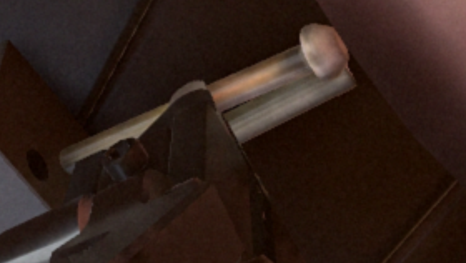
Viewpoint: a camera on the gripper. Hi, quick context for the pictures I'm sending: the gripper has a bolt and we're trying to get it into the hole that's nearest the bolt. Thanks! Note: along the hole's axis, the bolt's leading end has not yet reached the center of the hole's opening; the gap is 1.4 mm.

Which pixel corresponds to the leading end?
(66, 162)
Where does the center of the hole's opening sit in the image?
(37, 165)
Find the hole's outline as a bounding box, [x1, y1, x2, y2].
[26, 148, 48, 181]
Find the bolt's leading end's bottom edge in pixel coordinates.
(72, 175)
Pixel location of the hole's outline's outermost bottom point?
(45, 181)
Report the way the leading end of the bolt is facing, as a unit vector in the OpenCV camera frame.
[-0.81, 0.40, 0.42]
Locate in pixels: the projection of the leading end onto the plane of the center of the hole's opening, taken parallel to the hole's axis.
(60, 165)
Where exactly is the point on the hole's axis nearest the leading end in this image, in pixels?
(43, 162)
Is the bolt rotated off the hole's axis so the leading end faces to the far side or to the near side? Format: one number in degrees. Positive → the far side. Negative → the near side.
5
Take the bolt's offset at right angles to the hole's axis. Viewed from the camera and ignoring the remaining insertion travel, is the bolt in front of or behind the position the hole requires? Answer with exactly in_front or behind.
behind
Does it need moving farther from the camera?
No.
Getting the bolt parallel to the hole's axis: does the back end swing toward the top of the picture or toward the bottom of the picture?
up
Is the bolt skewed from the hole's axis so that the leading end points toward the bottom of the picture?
no
